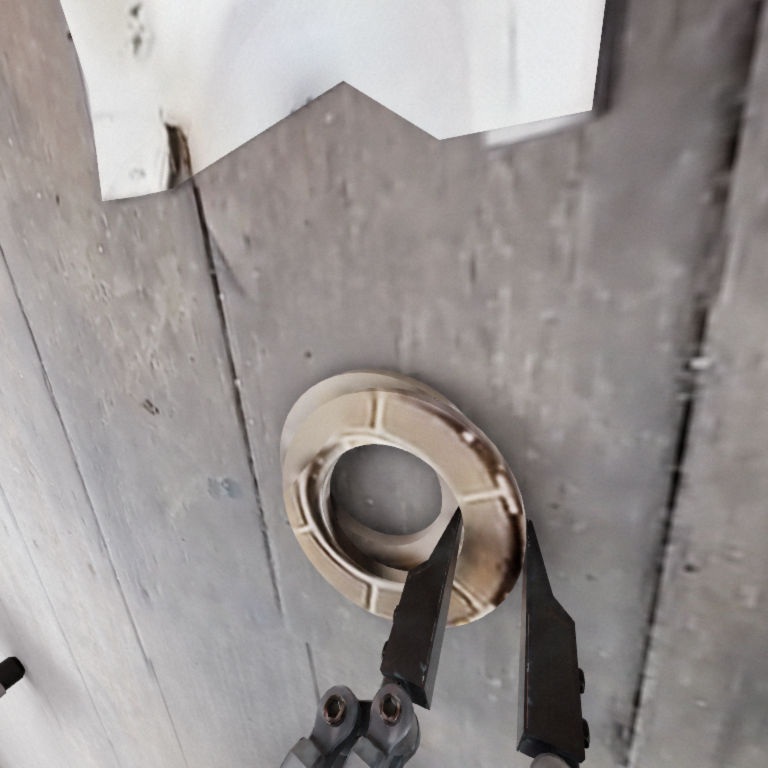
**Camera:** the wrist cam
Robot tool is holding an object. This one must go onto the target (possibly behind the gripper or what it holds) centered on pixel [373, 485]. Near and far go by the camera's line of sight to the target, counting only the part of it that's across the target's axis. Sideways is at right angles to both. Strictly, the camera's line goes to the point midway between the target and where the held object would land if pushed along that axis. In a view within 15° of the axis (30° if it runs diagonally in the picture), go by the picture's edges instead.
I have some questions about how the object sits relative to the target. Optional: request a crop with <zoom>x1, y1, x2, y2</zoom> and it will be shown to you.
<zoom>220, 290, 670, 740</zoom>
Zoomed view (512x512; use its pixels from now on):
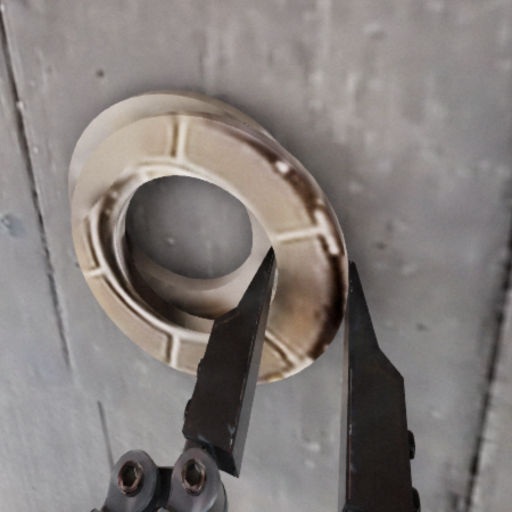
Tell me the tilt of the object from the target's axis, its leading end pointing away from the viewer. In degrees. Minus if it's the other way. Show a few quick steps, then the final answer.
If it were straight, the object would be seen about 42° from end-on
It's seen about 39° from end-on
Its back end leans 42 - 39 = 3° toward the viewer, so its leading end points away from the viewer
So: +3
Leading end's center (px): (196, 246)
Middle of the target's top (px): (175, 223)
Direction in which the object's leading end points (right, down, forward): [0.38, -0.21, 0.90]
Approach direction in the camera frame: [0.39, -0.27, 0.88]
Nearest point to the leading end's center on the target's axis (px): (169, 229)
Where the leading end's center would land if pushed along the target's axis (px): (201, 238)
